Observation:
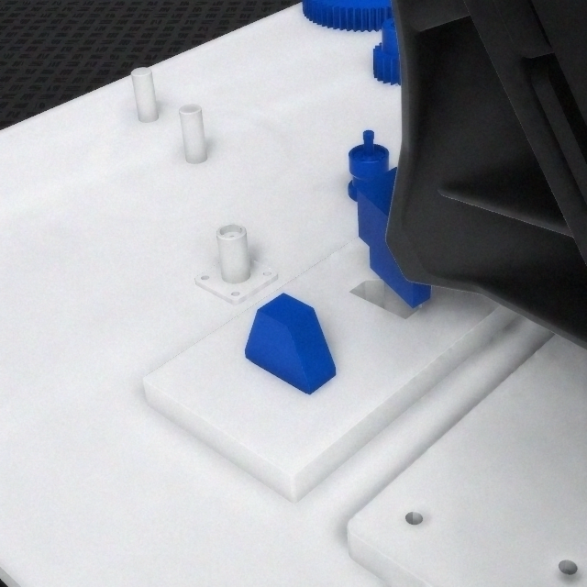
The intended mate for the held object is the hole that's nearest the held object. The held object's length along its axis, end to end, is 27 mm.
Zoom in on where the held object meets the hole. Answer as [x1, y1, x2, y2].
[290, 180, 480, 370]
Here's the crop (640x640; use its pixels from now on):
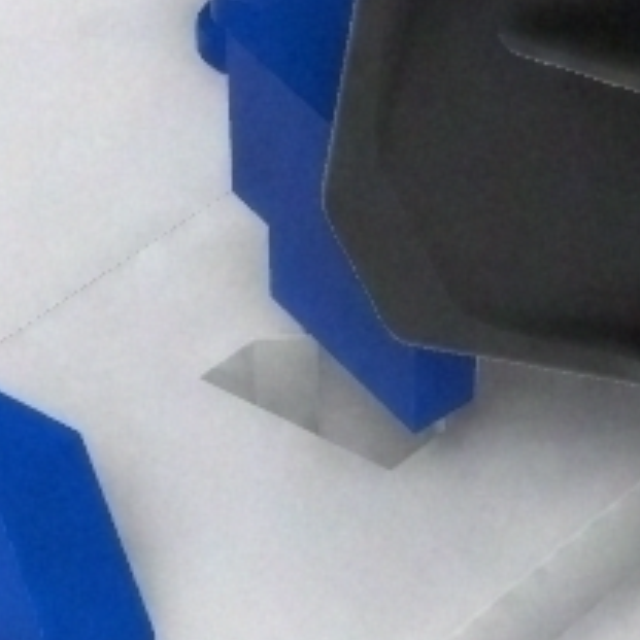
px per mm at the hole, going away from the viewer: 7.7
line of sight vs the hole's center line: 54.0°
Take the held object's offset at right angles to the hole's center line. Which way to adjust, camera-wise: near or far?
Far.
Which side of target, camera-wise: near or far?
Near.
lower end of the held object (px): [386, 336]
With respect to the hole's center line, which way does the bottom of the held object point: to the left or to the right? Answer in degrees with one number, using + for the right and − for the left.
0.0
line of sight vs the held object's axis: 40.9°
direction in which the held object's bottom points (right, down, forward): [0.08, 0.64, 0.76]
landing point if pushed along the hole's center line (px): [385, 438]
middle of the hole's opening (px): [335, 390]
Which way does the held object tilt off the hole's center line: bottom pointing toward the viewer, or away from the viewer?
away
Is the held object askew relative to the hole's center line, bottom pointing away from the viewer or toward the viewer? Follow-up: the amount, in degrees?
away, 14.0°
